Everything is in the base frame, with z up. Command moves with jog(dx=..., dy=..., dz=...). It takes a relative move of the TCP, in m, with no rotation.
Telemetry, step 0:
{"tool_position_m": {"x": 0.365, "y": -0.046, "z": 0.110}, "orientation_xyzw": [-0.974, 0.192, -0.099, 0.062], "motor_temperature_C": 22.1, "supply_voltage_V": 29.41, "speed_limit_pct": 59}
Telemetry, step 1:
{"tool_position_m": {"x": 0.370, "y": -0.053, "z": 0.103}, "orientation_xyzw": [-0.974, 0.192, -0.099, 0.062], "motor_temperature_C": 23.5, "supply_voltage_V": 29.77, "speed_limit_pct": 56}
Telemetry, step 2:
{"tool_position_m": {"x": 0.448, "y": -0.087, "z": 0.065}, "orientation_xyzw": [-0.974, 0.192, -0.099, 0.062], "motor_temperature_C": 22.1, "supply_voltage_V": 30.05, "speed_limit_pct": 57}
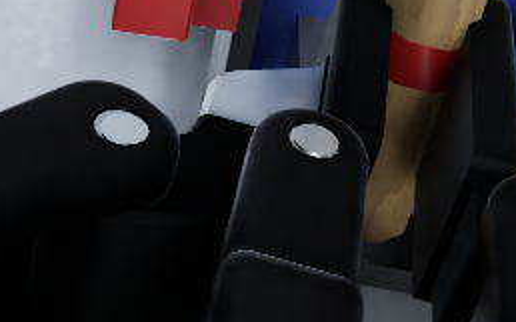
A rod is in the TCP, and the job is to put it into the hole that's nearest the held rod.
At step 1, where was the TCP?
{"x": 0.370, "y": -0.053, "z": 0.103}
